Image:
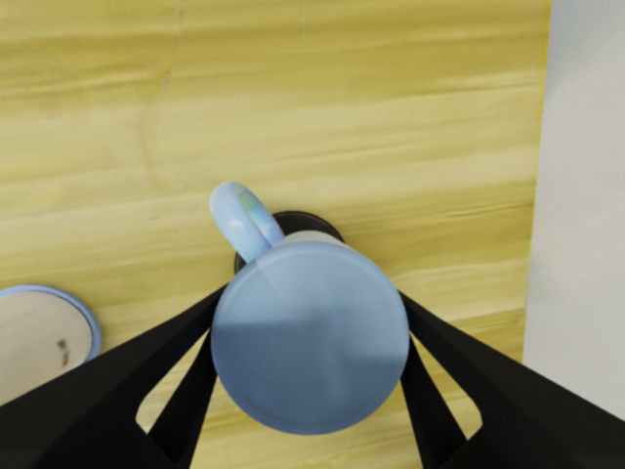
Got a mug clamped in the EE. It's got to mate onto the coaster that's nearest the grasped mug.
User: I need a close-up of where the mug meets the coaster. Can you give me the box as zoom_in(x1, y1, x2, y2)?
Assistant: zoom_in(110, 110, 430, 430)
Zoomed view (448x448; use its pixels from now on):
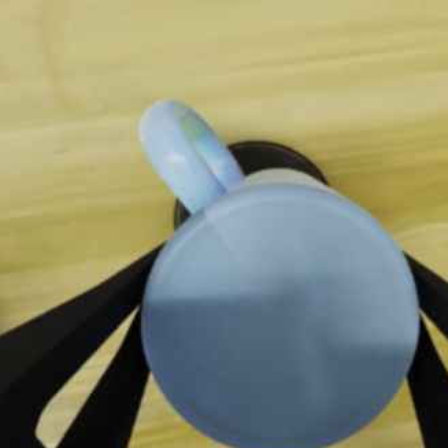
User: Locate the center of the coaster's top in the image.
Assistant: x=257, y=222
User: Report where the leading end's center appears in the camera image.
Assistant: x=278, y=236
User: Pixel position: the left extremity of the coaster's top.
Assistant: x=173, y=231
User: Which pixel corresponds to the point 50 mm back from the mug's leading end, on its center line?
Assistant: x=280, y=269
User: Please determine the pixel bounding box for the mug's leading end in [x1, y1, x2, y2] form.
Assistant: [211, 168, 346, 301]
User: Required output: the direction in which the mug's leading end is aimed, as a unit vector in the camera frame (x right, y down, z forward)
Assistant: [-0.03, -0.06, 1.00]
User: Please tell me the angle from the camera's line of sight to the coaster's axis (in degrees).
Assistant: 20°
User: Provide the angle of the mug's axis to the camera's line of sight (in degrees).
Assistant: 16°
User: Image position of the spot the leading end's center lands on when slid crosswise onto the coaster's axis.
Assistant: x=257, y=237
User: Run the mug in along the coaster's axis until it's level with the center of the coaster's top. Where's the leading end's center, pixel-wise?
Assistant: x=275, y=221
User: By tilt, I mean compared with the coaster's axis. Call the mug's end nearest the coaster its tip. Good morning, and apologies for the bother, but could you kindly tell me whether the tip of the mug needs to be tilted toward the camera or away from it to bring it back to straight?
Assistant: Toward
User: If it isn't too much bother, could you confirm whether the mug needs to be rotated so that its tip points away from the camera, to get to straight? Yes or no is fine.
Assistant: No
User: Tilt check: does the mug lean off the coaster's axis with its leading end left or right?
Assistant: Right
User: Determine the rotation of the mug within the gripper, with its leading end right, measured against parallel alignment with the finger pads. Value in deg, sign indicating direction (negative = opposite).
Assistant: -1
